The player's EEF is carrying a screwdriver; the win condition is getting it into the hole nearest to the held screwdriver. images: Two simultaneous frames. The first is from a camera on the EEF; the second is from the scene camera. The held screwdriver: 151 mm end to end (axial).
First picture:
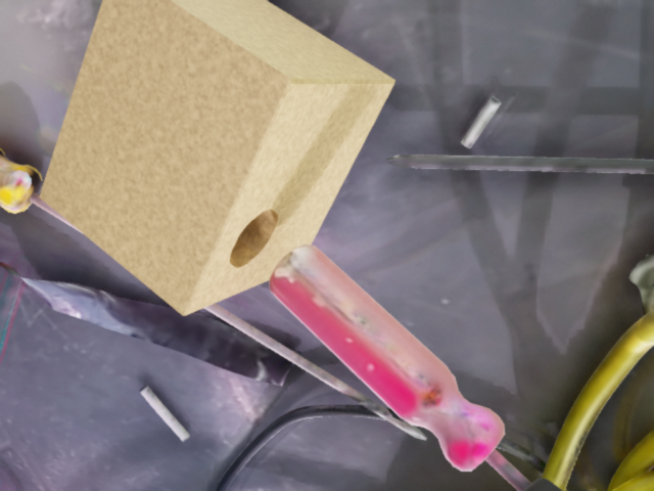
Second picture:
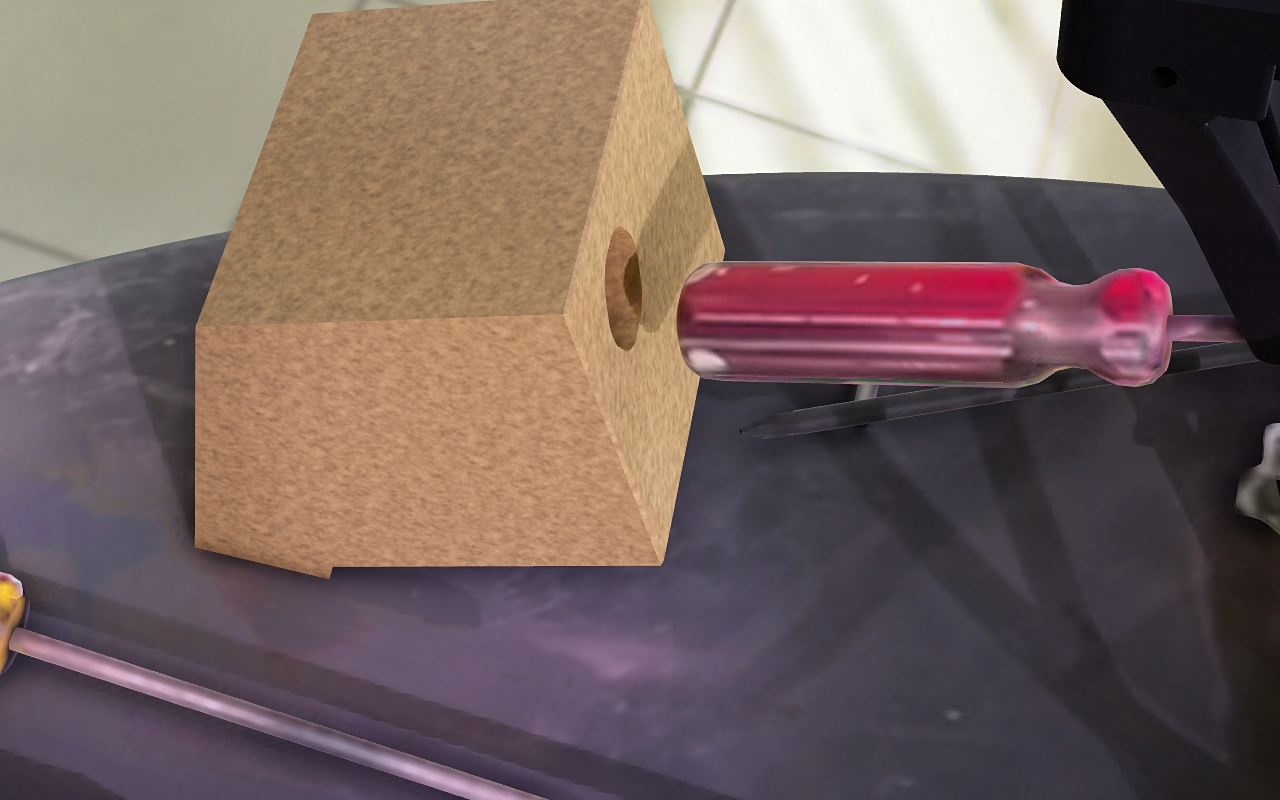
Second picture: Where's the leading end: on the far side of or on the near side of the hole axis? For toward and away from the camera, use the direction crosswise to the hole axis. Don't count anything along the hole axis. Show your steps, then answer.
The second picture: leading end at (683, 320), hole at (623, 289)
The first picture: leading end at (284, 261), hole at (254, 238)
Let g be the gap along the axis, d the offset away from the second picture's camera, and s the offset downward in the second picture
s ≈ 4.7 mm
In the second picture it looks 8.3 mm out along the axis: 0.96 g + 0.29 d = 8.3
In the first picture it looks 0.0 mm across the axis (down is positive): -0.94 d + 0.33 s = 0.0
Solving: g = 8.1 mm, d = 1.7 mm
Answer: far side
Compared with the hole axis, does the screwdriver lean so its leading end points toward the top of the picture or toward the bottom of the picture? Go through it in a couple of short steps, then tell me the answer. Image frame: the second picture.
Leading end at (683, 320)
50 mm back along its center line: (1035, 326)
If it were straight, that would be at (1041, 308)
The difference has a component of 17.0 px toward the bottom of the picture
At about 7.47 px/mm, that's 17.0 / 7.47 = 2.3 mm
Its tail end leans asin(2.3 / 50) = 3° that way, so its leading end points toward the top of the picture
Answer: up
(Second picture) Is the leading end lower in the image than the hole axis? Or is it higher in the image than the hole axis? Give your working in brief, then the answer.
Leading end at (683, 320), hole at (623, 289)
Gap along the axis ≈ 8.2 mm
Pushed straight in, it lands at (628, 322)
Its miss has a component of 33.3 px toward the bottom of the picture
Scale that way ≈ 7.08 px/mm
Offset = 33.3 / 7.08 = 4.7 mm
Answer: lower
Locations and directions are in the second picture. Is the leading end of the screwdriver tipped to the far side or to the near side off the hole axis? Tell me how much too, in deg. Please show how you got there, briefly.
If it were straight, the screwdriver would be seen about 74° from end-on
It's seen about 69° from end-on
Its tail end leans 74 - 69 = 5° to the near side, so its leading end points to the far side
Answer: far side, 5°
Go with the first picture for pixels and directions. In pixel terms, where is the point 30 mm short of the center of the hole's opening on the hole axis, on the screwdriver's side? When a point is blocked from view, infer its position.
(347, 308)
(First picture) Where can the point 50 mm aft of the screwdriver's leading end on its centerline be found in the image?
(431, 399)
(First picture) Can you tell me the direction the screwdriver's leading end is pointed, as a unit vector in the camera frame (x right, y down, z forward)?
[-0.71, -0.64, 0.29]
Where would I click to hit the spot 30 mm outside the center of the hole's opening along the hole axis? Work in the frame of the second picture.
(832, 281)
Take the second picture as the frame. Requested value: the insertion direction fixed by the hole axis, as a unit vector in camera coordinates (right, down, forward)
[-0.96, 0.02, 0.29]
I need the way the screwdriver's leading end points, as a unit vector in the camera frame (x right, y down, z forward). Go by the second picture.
[-0.93, -0.03, 0.37]
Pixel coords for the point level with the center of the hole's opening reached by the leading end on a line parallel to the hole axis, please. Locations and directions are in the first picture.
(260, 243)
